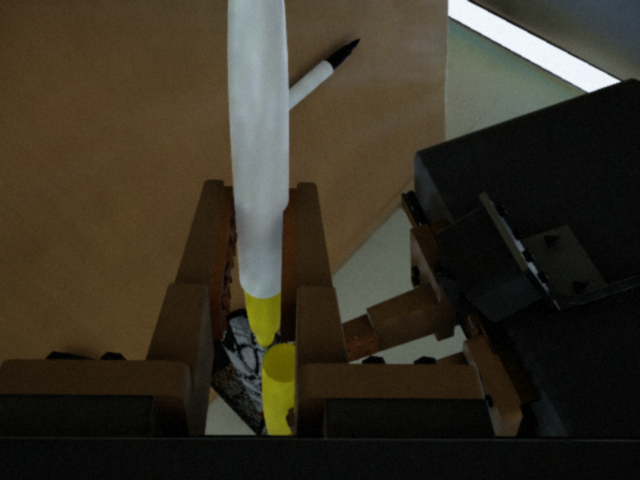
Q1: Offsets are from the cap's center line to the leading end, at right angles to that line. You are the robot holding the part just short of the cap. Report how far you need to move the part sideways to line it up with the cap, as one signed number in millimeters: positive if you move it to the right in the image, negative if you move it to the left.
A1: +6 mm

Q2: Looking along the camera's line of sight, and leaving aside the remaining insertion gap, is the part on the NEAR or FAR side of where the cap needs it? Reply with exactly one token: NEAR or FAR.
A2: FAR

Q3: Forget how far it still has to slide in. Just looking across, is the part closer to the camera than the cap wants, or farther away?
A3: farther away

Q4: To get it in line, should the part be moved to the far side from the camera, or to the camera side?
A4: To the camera side, 3 mm.
